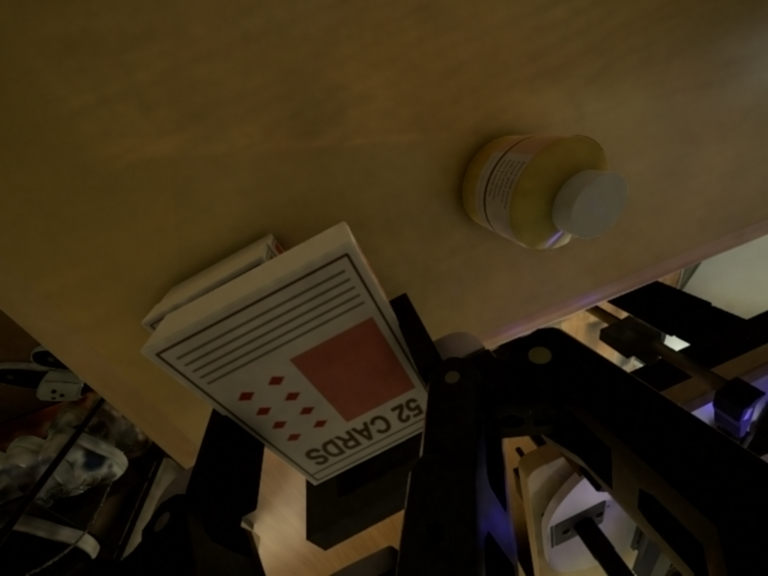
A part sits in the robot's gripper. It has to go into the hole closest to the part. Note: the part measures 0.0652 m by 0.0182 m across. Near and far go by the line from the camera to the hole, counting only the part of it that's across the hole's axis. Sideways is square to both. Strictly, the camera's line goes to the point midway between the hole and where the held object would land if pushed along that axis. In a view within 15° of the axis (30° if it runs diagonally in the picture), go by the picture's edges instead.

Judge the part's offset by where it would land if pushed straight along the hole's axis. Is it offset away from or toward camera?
Toward
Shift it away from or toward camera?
Away
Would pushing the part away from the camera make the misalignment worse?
No
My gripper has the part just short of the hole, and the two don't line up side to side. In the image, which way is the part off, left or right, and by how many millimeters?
Right, 1 mm
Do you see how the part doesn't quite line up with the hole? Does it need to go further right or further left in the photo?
It needs to go further left.
